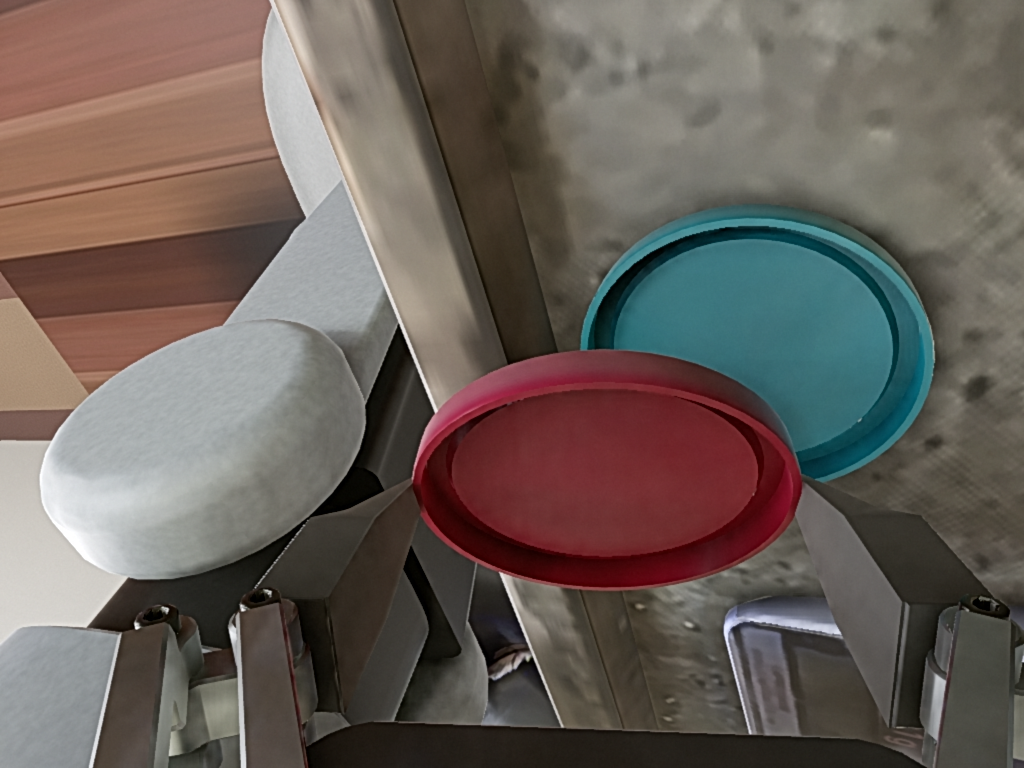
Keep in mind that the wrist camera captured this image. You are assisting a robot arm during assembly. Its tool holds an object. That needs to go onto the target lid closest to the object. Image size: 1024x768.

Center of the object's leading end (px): (601, 471)
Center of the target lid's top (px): (743, 372)
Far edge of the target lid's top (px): (714, 487)
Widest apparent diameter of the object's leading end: 372 px
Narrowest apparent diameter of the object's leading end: 211 px
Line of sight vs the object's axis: 55.9°
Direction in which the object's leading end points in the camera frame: [0.07, -0.76, 0.65]
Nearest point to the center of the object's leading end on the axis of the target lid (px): (734, 475)
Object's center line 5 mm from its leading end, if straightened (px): (596, 487)
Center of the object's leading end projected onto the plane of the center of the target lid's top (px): (628, 374)

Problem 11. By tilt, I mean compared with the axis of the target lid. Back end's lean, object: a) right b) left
a

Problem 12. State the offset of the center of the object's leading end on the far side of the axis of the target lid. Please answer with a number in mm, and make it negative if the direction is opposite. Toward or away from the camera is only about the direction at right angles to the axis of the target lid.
+7.1

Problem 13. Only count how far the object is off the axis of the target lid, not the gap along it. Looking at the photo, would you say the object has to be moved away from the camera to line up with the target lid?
No

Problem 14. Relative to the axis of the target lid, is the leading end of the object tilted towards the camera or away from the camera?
Towards

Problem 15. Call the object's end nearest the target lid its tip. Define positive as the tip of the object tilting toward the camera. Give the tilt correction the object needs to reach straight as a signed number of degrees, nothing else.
-10.1
